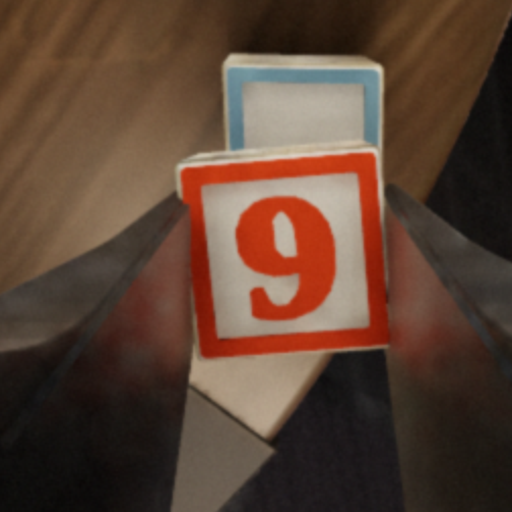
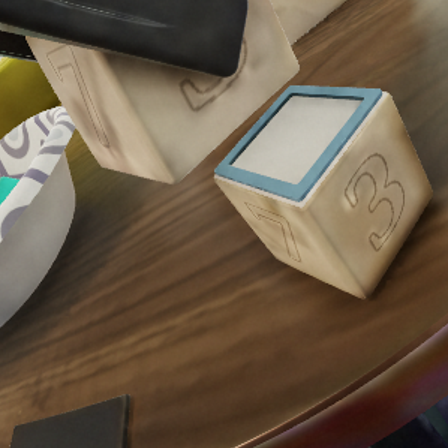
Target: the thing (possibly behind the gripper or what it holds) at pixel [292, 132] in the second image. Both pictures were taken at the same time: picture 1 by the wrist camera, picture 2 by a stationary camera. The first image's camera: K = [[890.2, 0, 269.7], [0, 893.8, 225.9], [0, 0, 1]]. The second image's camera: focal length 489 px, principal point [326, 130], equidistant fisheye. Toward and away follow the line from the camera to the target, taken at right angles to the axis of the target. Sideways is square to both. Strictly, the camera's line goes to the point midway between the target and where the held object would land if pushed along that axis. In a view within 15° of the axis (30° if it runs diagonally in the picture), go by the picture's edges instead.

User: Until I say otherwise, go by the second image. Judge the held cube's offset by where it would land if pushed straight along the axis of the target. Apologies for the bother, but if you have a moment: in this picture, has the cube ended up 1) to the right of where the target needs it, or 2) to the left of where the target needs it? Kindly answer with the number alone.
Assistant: 2
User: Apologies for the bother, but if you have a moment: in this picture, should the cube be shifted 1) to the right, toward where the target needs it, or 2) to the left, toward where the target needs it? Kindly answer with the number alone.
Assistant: 1
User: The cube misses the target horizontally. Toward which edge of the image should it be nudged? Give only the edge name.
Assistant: right
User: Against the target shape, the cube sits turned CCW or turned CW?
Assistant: CCW
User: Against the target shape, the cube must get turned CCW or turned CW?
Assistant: CW
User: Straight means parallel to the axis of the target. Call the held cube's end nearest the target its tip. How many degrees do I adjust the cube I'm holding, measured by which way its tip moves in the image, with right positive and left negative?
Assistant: 6°
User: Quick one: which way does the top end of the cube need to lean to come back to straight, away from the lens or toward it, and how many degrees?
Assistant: Toward the lens, 3°
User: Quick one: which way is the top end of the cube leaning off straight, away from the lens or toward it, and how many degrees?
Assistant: Away from the lens, 3°
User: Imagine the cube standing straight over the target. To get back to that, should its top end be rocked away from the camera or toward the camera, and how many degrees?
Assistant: Toward the camera, 3 degrees.
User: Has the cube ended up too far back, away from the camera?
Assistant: No
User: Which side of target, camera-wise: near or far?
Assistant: Near.
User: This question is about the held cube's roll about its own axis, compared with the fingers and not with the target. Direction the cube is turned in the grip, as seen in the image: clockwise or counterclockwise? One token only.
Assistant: counterclockwise
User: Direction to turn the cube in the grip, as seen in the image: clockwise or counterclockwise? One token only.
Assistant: clockwise
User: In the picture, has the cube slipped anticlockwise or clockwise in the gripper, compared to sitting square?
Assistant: anticlockwise
